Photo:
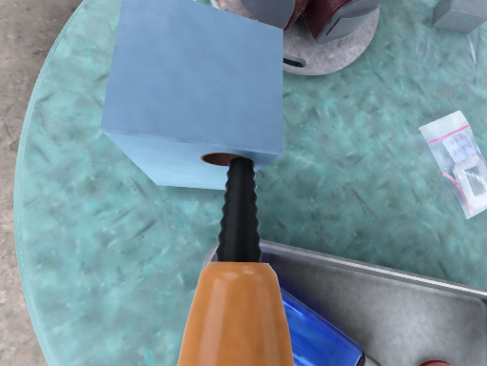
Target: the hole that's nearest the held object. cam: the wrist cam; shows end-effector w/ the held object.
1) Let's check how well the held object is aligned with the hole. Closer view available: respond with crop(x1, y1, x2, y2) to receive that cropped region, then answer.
crop(70, 70, 330, 330)
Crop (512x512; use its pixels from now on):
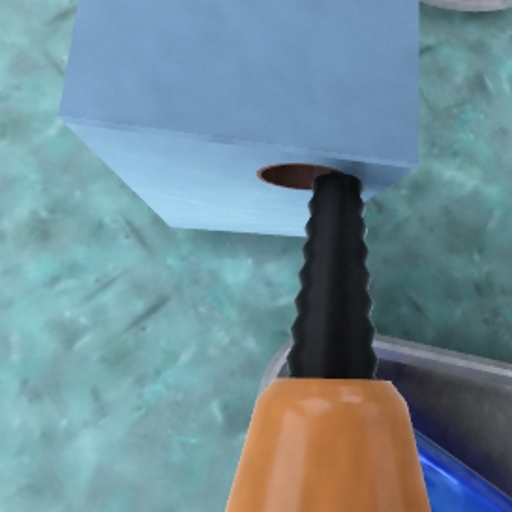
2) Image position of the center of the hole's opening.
(304, 178)
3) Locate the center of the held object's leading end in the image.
(337, 183)
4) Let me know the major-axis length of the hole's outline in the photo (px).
86
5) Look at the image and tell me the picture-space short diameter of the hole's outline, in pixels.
24
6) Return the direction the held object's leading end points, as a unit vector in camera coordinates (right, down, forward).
[0.02, -0.92, 0.39]
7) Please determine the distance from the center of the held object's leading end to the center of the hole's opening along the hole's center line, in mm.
1.1
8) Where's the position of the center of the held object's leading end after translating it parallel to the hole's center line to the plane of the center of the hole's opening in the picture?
(337, 174)
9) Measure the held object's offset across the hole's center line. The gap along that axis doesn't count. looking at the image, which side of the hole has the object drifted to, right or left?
right
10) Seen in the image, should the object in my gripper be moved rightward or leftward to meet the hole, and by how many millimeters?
Leftward, 4.4 mm
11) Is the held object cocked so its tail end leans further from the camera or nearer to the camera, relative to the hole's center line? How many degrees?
13° nearer
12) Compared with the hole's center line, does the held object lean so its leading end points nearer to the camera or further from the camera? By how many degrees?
13° further
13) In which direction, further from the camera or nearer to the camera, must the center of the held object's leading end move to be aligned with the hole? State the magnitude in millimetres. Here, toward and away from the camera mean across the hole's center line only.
2.5 mm further
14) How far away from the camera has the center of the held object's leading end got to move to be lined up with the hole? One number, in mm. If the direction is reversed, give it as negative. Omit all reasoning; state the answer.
2.5
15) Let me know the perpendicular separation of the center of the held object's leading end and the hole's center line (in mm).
5.1
